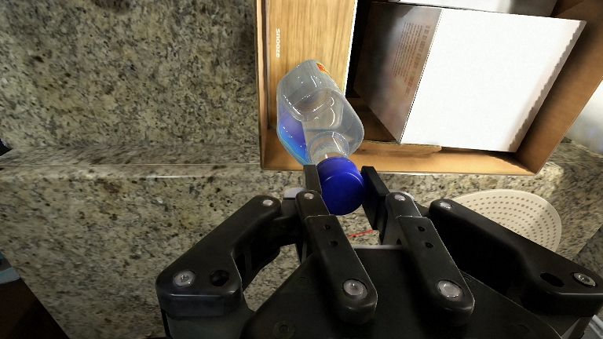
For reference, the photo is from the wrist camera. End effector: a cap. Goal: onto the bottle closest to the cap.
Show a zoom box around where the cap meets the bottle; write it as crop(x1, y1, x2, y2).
crop(280, 110, 380, 210)
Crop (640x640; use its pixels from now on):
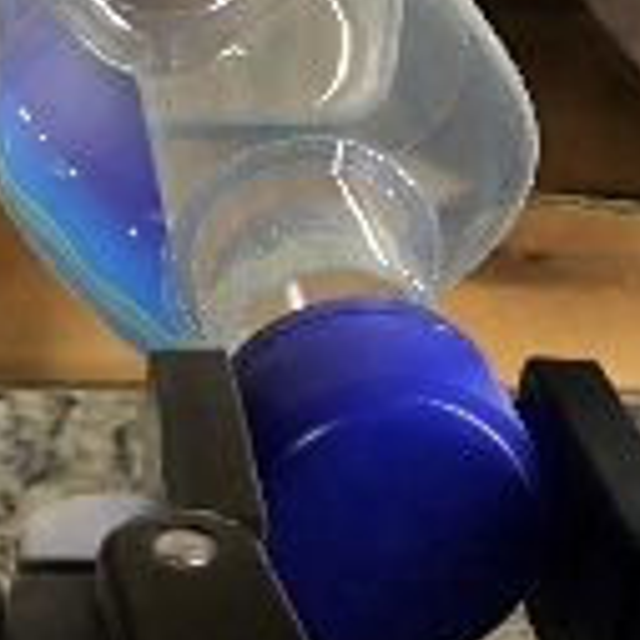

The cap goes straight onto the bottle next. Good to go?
Not yet. Swing the cap's tail end 9° away from the camera, pivoting on its leading end. Then guide it straight on.

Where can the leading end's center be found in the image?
x=351, y=437

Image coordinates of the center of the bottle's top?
x=331, y=360

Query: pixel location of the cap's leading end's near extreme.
x=307, y=303

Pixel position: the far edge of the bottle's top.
x=360, y=452

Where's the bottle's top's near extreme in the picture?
x=299, y=262

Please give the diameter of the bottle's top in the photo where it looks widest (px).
240

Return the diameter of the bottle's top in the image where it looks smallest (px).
196

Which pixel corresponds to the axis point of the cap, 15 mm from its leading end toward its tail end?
x=376, y=508

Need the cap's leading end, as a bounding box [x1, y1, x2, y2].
[198, 295, 504, 570]

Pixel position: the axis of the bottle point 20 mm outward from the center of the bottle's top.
x=366, y=469

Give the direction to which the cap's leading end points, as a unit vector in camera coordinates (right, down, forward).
[-0.04, -0.40, 0.91]

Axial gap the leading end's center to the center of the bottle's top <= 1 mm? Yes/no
no

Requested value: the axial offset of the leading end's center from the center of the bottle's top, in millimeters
14.3

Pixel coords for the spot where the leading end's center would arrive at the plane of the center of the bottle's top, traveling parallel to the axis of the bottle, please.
x=327, y=361

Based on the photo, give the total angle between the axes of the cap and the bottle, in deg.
9
